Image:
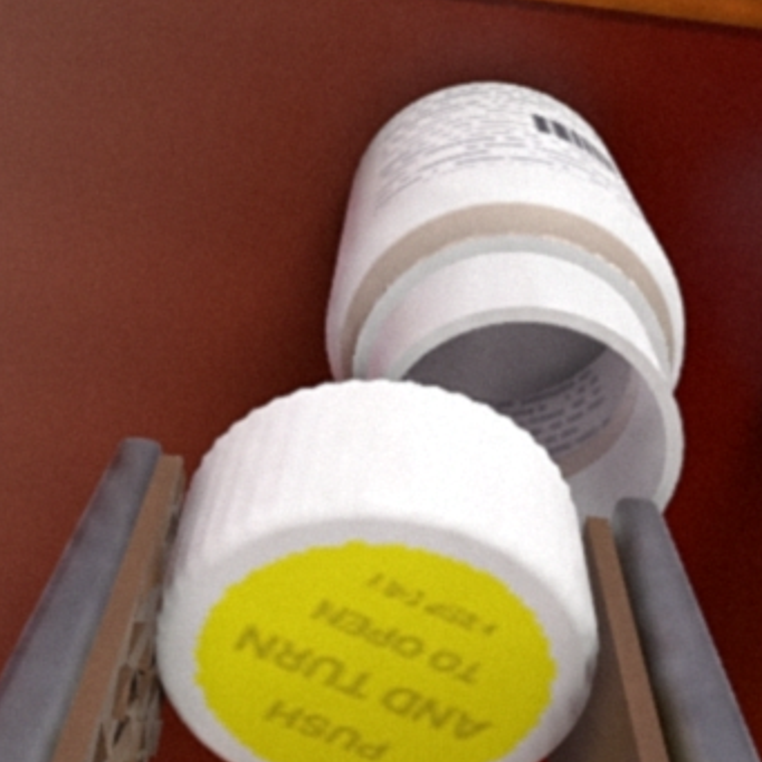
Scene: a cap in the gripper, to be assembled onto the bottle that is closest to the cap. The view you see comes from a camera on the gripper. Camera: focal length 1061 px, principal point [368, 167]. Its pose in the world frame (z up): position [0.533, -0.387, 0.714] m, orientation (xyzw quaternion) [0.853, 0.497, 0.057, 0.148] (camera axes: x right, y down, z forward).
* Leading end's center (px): [379, 537]
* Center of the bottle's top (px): [520, 451]
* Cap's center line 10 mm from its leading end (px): [375, 624]
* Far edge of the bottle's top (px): [522, 586]
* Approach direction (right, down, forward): [0.05, -0.31, 0.95]
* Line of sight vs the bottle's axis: 33.2°
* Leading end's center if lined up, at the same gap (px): [524, 480]
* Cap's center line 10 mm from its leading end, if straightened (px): [374, 611]
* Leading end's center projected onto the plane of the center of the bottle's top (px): [381, 507]

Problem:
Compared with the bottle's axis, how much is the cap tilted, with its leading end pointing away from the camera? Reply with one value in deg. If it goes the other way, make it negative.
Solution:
-8.4

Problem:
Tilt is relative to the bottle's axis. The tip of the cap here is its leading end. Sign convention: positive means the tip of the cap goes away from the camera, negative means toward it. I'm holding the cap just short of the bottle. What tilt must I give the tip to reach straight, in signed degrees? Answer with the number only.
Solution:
8.4

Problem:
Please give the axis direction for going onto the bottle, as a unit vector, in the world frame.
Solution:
[0.00, 0.00, -1.00]

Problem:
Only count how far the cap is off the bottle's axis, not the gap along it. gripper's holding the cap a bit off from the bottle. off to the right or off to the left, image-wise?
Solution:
to the left

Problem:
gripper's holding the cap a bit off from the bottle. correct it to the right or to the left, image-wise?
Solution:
to the right

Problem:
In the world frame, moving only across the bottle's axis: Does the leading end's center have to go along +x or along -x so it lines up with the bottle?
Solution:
+x

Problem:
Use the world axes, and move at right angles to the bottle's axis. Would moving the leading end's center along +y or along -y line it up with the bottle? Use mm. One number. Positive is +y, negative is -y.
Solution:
15.1

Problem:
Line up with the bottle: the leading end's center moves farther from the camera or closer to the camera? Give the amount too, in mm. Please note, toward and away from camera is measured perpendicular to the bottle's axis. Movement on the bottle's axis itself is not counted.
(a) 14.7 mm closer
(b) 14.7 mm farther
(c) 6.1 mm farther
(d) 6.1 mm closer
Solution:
d

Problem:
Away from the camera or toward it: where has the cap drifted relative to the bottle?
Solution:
Away from it

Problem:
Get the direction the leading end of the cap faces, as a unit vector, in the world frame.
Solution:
[-0.13, 0.07, -0.99]

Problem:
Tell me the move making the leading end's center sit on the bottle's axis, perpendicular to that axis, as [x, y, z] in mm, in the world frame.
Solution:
[0.8, 15.1, 0.0]
